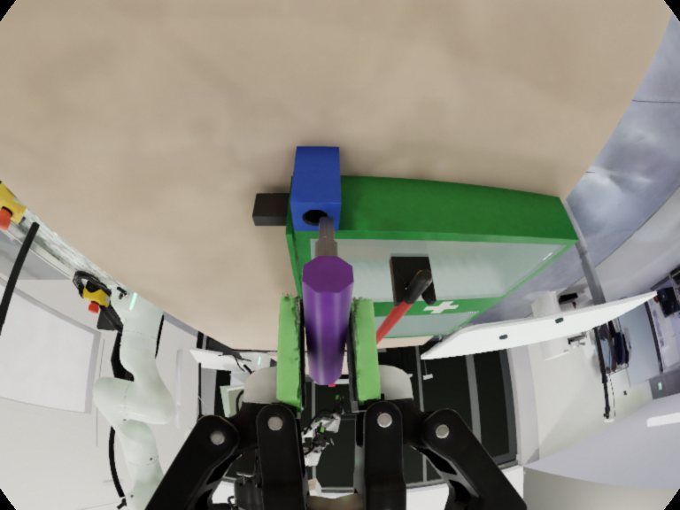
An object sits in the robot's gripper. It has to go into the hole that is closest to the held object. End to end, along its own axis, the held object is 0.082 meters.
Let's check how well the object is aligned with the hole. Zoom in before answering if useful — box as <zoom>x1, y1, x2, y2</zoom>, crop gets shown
<zoom>270, 180, 370, 280</zoom>
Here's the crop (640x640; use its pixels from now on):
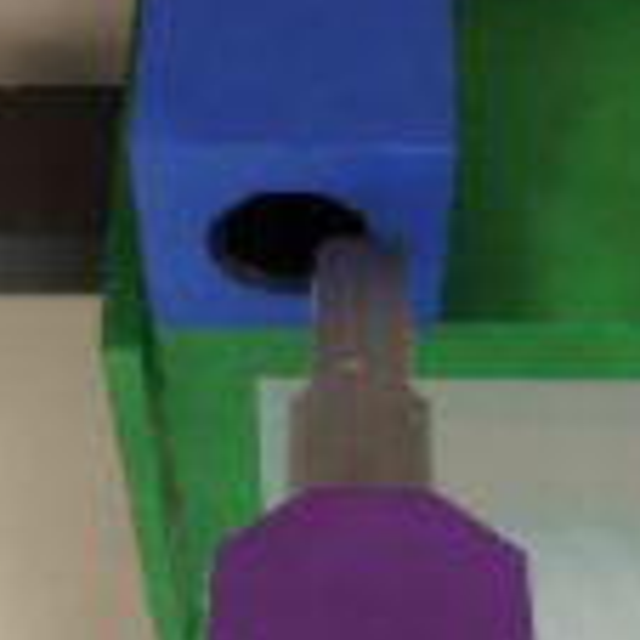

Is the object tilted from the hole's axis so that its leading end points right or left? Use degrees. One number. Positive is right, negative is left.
1

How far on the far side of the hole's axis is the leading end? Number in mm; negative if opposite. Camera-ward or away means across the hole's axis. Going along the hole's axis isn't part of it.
-2.9

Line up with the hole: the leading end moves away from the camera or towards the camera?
Away

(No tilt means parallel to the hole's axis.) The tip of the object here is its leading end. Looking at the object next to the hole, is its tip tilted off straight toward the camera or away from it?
Its tip is tilted off away from the camera.

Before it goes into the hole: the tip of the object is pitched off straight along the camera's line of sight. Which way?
Away from the lens

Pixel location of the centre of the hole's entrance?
(292, 244)

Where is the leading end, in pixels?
(361, 264)

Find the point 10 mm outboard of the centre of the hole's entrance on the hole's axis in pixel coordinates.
(290, 335)

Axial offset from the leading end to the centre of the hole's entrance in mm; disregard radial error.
4.2 mm

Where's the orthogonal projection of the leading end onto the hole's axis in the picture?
(291, 282)

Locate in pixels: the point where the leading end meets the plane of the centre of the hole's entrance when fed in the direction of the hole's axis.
(361, 226)
